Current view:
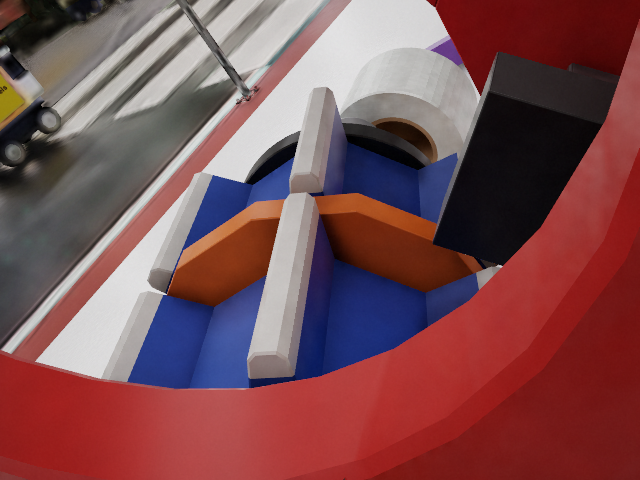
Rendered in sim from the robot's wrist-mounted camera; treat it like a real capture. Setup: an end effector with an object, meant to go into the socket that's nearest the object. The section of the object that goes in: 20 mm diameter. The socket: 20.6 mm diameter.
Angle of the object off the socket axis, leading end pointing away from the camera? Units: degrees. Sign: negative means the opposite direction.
12

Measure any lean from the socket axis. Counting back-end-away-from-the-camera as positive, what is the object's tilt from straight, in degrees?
-12 degrees

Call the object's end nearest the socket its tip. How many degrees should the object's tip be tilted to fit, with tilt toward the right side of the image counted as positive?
8°

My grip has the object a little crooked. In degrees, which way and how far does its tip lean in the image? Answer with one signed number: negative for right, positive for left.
8°

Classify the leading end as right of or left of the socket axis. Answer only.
Left

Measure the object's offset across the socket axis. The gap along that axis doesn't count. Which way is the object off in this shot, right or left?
It's off to the left.
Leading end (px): [351, 145]
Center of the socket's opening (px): [396, 152]
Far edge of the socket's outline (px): [385, 178]
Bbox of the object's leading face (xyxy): [319, 115, 384, 173]
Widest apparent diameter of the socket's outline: 73 px
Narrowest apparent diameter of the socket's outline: 59 px
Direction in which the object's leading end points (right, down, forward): [0.08, -0.55, 0.83]
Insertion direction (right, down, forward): [0.27, -0.65, 0.71]
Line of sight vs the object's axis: 26°
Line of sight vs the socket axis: 37°
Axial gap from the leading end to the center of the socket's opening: 3.9 mm
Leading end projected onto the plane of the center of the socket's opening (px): [355, 137]
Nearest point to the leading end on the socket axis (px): [393, 160]
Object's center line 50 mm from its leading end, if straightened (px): [299, 266]
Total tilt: 15°
